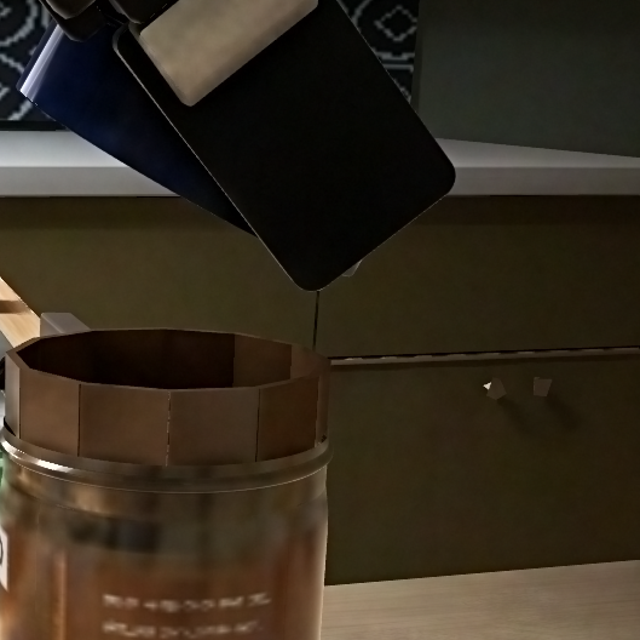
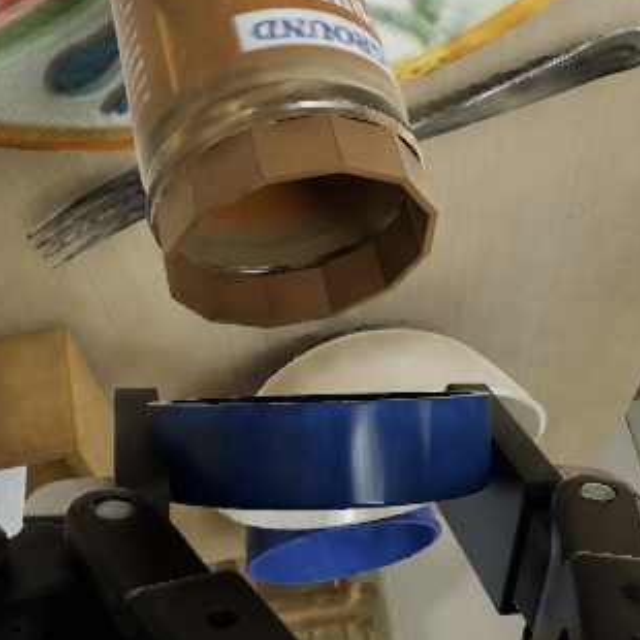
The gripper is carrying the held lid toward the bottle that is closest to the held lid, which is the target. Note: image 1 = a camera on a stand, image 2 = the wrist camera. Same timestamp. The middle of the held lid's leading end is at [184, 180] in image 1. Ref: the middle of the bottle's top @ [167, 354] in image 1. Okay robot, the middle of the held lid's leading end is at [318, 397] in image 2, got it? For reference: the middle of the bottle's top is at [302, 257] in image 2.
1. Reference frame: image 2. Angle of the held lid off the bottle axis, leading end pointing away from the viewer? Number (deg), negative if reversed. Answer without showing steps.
-25
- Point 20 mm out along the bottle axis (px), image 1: [174, 208]
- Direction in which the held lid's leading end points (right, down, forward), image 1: [-0.47, 0.84, 0.28]
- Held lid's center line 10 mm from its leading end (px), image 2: [320, 465]
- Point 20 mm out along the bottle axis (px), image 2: [329, 370]
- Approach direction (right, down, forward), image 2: [-0.10, -0.87, 0.48]
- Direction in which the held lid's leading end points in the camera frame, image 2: [-0.03, -1.00, 0.04]
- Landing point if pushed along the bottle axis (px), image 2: [287, 261]
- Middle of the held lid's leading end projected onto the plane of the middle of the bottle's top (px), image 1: [175, 357]
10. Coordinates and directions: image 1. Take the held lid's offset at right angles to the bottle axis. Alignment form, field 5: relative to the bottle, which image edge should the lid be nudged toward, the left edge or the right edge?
Left edge
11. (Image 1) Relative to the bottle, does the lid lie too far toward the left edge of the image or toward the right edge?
It lies too far toward the right edge.
